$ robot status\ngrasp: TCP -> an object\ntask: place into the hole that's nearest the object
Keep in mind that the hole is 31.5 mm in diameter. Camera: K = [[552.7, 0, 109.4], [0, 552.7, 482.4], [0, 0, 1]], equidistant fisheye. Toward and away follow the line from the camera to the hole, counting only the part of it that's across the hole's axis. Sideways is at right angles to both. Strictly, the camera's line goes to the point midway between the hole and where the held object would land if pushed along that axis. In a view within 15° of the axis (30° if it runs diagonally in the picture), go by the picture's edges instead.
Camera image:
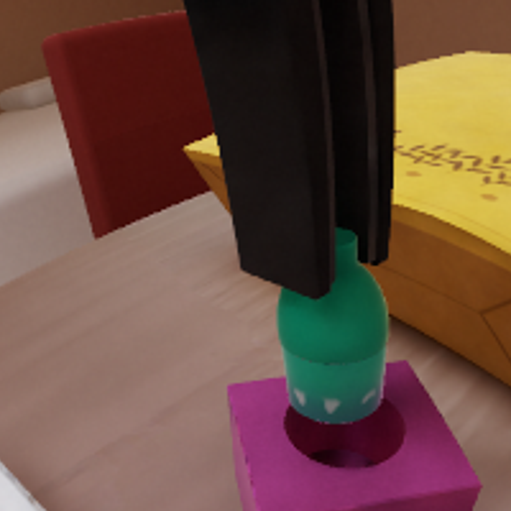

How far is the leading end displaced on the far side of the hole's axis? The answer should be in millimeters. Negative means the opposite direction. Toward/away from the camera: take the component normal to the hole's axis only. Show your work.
Leading end at (335, 395), hole at (345, 423)
Gap along the axis ≈ 7.8 mm
Pushed straight in, it lands at (333, 419)
Its miss has a component of 2.8 px to the far side
Scale that way ≈ 2.62 px/mm
Offset = 2.8 / 2.62 = 1.1 mm
Final answer: 1.1

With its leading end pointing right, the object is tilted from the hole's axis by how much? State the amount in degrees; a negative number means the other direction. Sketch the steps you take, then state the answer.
Leading end at (335, 395)
20 mm back along its center line: (332, 323)
If it were straight, that would be at (338, 325)
The difference has a component of 5.5 px left
At about 4.4 px/mm, that's 5.5 / 4.4 = 1.2 mm
Its rear end leans asin(1.2 / 20) = 3° that way, so its leading end points right
Final answer: 3

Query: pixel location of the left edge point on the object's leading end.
(288, 393)

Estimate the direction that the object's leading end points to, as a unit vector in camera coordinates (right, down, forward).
[0.26, 0.71, 0.66]

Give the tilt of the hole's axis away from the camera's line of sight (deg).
48°
